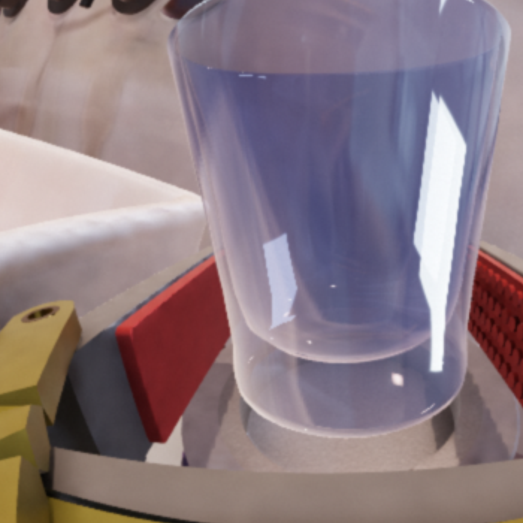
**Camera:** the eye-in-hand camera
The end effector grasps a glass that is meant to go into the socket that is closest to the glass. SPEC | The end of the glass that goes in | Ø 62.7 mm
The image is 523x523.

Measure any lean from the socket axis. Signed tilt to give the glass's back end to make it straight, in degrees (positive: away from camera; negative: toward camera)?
-7°
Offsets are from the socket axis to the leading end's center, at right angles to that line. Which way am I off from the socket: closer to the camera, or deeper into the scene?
Deeper into the scene.
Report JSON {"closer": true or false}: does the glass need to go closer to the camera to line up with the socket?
{"closer": true}
